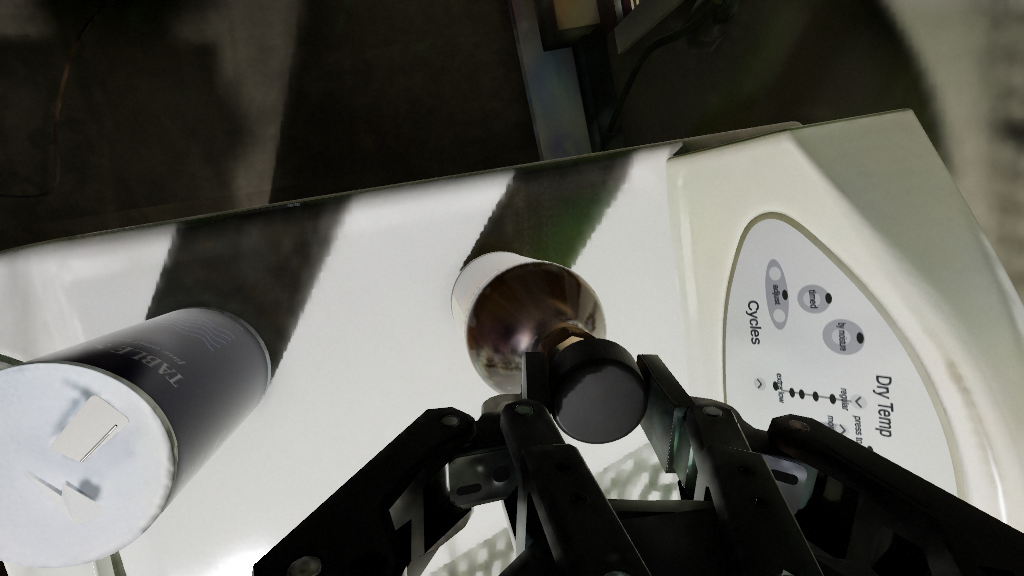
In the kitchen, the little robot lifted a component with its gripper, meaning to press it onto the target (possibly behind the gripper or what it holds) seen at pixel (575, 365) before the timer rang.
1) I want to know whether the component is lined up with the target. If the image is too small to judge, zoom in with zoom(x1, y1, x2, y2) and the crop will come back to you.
zoom(510, 290, 680, 460)
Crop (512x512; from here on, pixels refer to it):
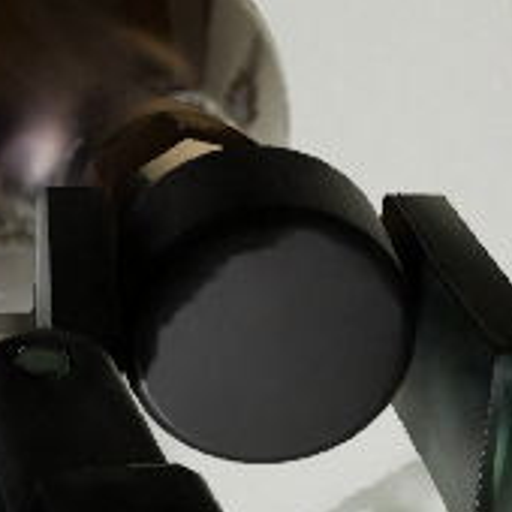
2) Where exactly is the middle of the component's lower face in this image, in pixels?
[247, 270]
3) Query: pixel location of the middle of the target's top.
[197, 227]
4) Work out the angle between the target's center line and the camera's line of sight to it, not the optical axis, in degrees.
24°
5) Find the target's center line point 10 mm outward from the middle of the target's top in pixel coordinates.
[224, 250]
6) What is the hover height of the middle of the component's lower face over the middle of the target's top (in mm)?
17.9 mm
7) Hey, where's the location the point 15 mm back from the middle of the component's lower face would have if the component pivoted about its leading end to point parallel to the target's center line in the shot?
[298, 314]
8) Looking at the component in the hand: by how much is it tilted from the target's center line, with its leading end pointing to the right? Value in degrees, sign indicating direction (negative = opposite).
+10
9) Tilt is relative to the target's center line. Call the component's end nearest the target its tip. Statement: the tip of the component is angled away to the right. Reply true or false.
true
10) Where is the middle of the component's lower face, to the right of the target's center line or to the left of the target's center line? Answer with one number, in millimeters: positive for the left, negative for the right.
+0.1
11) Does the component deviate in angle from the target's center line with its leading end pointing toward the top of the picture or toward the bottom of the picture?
up
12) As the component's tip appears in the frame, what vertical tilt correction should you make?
Tip tilted down
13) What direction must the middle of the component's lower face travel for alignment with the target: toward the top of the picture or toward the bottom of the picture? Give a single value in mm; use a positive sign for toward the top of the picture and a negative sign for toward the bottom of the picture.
-0.1
